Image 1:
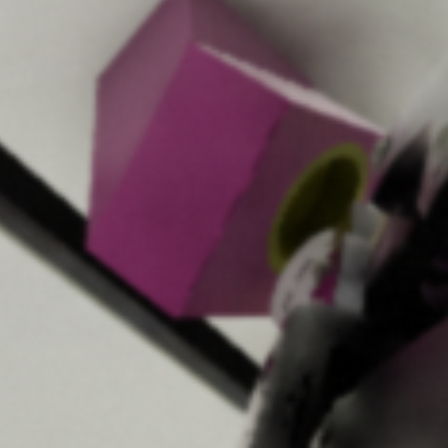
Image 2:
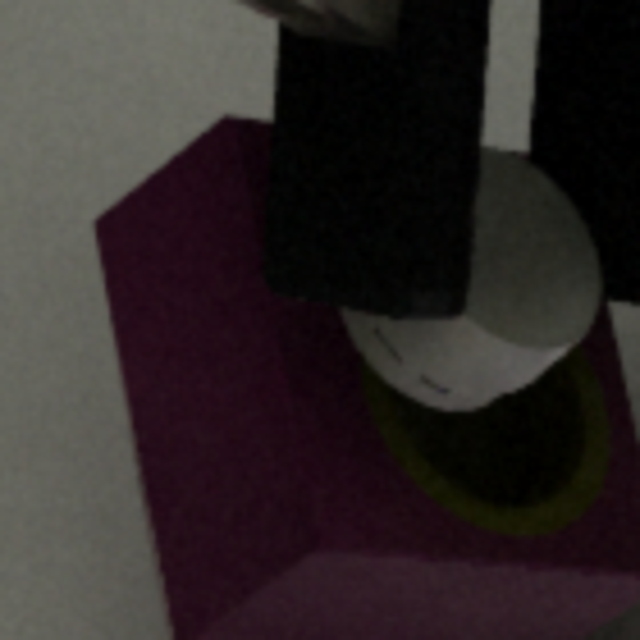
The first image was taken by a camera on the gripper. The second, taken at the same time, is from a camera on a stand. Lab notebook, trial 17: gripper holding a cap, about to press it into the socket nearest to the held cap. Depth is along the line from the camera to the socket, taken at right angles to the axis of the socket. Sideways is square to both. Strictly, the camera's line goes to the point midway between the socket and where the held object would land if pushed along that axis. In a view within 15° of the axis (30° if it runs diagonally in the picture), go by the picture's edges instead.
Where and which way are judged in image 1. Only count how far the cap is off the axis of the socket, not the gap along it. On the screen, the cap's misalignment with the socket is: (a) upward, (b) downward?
(b) downward
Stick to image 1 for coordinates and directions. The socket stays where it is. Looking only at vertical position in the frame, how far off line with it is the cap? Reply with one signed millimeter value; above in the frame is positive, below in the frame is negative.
-11.7 mm
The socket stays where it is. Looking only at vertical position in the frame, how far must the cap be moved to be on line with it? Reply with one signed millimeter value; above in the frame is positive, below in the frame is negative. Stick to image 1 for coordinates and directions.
+11.7 mm
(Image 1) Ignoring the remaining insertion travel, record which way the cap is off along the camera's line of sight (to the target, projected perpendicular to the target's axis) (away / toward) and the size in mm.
Toward, 2.0 mm
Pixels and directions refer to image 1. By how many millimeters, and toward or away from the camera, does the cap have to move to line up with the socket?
2.0 mm away from the camera.
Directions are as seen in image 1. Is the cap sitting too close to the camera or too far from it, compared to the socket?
Too close
